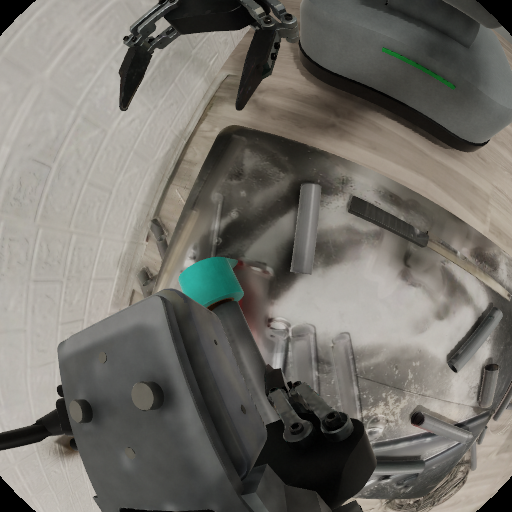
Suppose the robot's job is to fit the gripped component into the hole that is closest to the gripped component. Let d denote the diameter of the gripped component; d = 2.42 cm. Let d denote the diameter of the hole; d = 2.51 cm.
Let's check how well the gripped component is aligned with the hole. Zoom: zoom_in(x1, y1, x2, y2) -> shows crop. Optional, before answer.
zoom_in(160, 270, 310, 420)
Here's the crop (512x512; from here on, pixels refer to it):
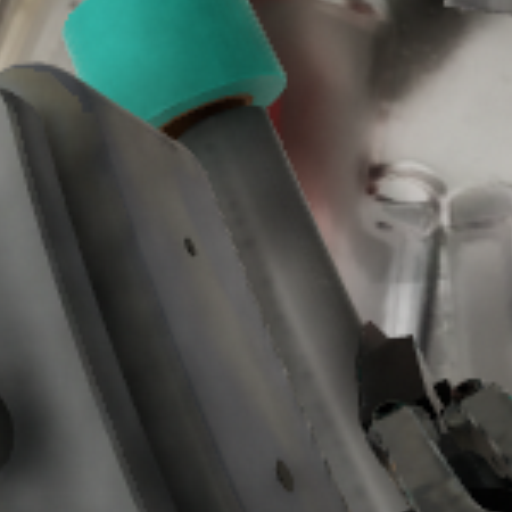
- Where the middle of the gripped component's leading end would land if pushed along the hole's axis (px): (215, 114)
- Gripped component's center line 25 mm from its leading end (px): (259, 220)
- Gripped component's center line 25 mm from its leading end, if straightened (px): (265, 219)
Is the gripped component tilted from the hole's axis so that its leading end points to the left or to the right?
Right
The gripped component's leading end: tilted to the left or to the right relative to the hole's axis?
Right
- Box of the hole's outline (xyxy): [153, 98, 245, 144]
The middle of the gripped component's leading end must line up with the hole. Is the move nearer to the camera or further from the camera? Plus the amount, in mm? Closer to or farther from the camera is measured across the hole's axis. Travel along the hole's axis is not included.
Unclear from this view: somewhere between 13 mm nearer and 2 mm further. I'd look again from closer, or from another side.
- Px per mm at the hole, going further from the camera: 1.0
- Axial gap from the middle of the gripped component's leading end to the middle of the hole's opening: 4 mm
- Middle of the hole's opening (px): (200, 122)
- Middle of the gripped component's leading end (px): (222, 129)
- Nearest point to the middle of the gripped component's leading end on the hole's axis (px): (206, 136)
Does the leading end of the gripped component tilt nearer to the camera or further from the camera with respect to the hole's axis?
Further
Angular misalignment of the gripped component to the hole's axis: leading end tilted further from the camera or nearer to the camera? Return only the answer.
Further
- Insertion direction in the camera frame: [-0.45, -0.82, 0.36]
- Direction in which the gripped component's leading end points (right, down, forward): [-0.40, -0.79, 0.47]
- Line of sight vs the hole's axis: 76°
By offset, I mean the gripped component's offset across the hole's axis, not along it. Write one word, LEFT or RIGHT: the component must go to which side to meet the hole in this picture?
LEFT
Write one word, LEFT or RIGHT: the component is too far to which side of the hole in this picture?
RIGHT
